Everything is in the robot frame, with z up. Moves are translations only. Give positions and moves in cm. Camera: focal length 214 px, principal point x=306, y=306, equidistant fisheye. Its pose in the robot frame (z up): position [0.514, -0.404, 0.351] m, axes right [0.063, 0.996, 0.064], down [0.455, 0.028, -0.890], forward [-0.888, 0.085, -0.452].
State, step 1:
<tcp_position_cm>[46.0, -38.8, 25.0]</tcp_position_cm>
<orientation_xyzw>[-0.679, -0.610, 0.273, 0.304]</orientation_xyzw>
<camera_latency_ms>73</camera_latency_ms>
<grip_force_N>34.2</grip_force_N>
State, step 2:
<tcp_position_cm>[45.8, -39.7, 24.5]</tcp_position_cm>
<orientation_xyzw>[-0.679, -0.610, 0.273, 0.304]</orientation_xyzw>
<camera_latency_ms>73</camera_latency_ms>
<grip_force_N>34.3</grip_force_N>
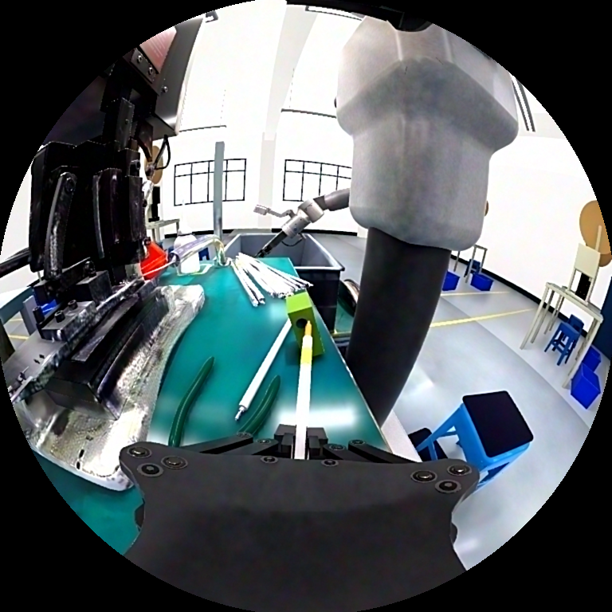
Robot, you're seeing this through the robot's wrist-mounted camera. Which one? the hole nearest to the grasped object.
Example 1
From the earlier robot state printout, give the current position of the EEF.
[45.8, -39.7, 24.5]
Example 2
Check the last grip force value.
34.3 N
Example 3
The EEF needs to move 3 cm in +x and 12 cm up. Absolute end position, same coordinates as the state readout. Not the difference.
[48.8, -39.7, 36.5]
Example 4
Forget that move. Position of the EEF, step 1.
[46.0, -38.8, 25.0]
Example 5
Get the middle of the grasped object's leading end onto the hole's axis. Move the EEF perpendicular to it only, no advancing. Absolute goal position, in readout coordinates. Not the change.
[45.8, -40.3, 24.1]
